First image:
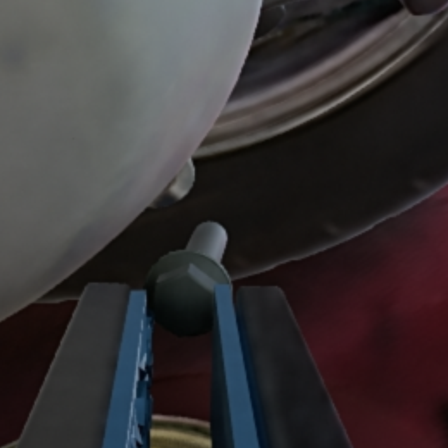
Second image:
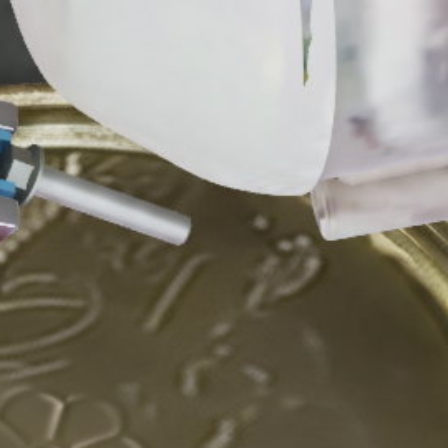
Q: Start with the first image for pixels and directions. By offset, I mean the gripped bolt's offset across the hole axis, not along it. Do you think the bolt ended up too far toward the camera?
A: Yes
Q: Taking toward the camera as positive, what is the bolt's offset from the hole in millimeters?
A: 7 mm
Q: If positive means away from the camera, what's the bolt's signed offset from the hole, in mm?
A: -7 mm
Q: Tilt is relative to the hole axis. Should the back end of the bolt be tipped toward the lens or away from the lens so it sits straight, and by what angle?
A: Away from the lens, 32°
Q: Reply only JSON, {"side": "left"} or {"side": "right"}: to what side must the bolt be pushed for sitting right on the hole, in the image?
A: {"side": "left"}
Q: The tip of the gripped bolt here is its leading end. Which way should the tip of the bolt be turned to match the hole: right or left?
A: Left
